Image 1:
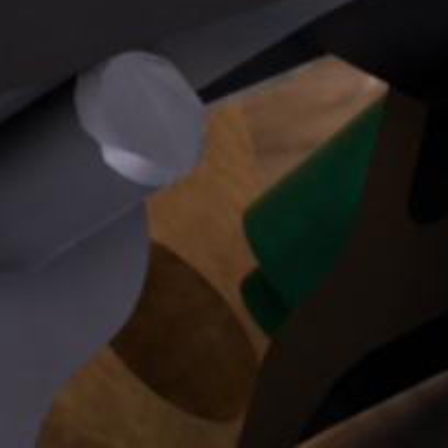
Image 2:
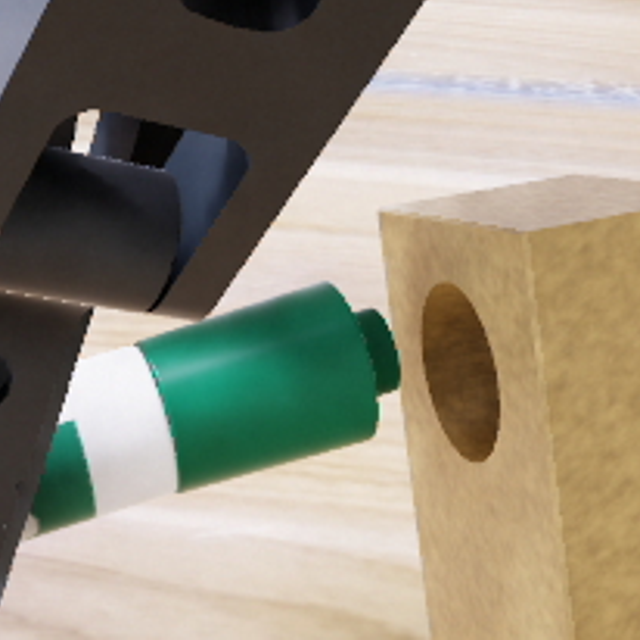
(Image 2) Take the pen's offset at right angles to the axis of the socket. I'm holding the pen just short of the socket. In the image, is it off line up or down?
up
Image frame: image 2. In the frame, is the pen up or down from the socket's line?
It's up from the line in the frame.
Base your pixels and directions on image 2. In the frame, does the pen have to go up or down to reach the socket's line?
It has to go down in the frame.
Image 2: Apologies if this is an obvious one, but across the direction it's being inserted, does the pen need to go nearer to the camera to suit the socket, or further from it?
nearer
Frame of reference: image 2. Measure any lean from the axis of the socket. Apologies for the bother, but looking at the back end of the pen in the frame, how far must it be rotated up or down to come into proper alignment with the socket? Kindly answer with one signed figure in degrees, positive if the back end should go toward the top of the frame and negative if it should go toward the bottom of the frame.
+5°
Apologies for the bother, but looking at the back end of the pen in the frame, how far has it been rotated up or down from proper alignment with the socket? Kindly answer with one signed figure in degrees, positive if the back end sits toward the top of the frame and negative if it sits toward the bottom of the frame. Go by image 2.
-5°
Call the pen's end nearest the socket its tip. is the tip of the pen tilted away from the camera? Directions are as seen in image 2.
no
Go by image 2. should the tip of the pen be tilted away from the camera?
yes
